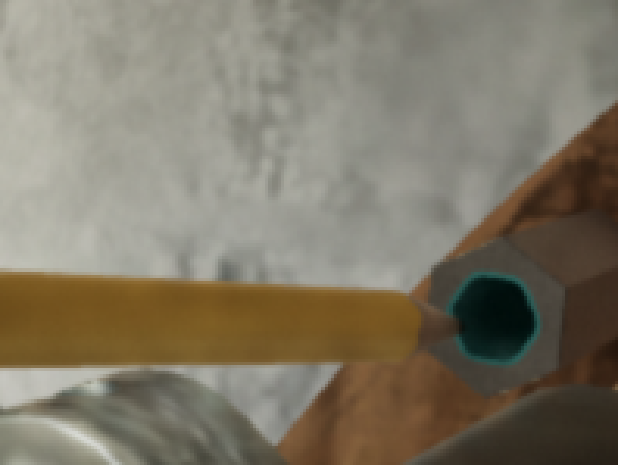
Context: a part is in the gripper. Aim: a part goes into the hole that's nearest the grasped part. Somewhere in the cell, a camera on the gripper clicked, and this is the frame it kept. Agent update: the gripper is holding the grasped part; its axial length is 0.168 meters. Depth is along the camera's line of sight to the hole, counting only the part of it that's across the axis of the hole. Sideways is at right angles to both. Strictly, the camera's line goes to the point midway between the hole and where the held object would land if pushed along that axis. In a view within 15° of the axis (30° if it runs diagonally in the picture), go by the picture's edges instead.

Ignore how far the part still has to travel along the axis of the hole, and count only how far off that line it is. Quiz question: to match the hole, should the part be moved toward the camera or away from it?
Toward it
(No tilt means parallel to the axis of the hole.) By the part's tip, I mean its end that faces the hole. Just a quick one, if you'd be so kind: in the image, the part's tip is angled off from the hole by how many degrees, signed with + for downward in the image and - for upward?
+9°
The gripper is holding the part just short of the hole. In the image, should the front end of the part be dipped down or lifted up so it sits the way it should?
up
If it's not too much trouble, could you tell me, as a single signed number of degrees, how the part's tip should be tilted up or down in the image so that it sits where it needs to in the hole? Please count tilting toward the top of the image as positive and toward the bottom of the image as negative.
+9°
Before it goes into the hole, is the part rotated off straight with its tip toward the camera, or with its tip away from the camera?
It's rotated with its tip toward the camera.
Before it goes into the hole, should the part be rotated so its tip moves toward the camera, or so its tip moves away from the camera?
It should be rotated so its tip moves away from the camera.
